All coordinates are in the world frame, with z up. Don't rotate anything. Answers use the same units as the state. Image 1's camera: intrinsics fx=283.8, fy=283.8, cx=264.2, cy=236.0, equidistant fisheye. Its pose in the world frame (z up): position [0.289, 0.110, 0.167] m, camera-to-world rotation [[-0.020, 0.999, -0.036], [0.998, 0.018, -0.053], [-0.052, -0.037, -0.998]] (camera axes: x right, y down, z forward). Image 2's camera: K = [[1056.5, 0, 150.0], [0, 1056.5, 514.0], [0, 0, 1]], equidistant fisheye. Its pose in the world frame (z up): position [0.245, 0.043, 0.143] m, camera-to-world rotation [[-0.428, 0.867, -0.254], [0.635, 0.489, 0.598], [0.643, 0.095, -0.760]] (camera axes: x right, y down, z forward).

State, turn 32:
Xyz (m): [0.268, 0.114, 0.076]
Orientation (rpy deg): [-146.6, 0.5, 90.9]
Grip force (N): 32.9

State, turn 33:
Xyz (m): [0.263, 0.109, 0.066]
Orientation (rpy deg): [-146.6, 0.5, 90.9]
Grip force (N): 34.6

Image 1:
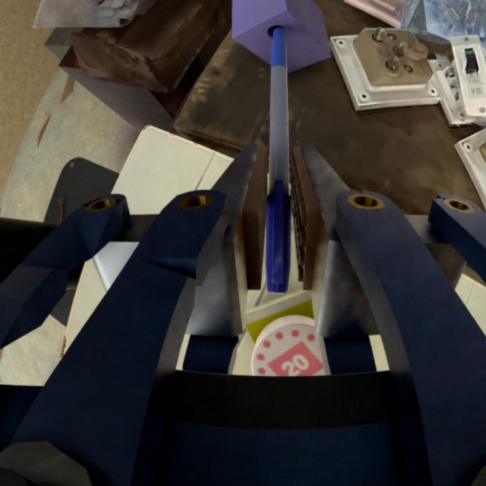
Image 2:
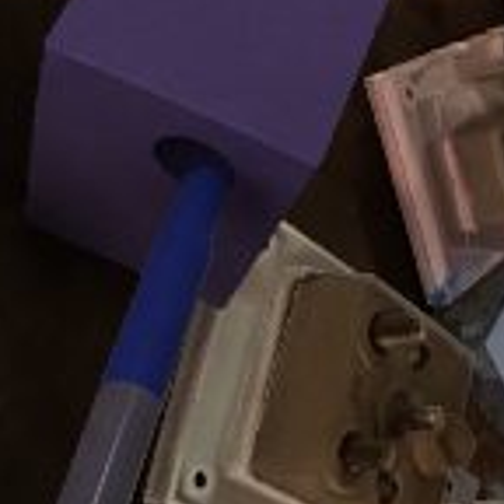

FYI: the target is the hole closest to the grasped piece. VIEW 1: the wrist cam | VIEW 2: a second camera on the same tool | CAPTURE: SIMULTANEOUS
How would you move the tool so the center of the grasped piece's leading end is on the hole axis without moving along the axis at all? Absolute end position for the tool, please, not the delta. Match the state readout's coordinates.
[0.263, 0.109, 0.062]

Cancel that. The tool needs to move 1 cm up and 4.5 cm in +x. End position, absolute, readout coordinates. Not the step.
[0.308, 0.109, 0.076]

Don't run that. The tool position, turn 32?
[0.268, 0.114, 0.076]
